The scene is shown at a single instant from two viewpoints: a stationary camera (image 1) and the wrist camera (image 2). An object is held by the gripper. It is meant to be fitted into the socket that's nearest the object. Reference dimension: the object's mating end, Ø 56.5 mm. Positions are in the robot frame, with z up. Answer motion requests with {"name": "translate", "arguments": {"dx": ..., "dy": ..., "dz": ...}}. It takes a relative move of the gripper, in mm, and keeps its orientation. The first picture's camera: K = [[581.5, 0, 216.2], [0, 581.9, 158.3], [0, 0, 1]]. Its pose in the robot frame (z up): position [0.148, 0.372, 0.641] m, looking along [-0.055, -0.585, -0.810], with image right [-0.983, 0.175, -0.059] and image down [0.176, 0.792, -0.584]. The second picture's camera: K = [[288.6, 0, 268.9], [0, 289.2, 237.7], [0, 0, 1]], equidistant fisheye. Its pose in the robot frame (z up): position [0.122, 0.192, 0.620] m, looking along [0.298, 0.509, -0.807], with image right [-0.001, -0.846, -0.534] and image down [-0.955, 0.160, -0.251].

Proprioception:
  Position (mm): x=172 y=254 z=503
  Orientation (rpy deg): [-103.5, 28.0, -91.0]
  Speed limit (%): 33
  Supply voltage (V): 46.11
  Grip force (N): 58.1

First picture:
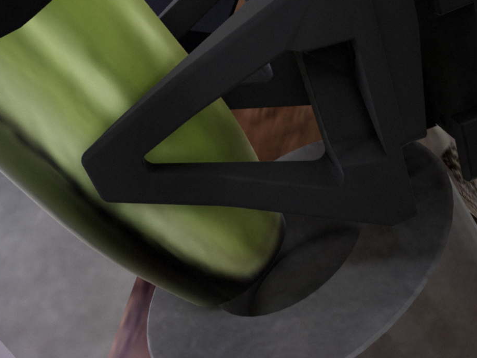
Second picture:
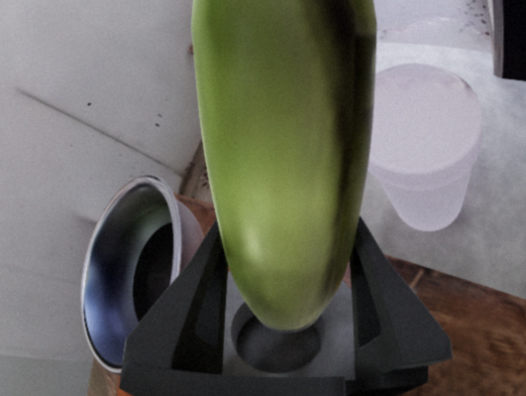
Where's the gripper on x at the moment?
172 mm
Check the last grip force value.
58.1 N
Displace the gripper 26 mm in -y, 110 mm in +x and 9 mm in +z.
{"name": "translate", "arguments": {"dx": 110, "dy": -26, "dz": 9}}
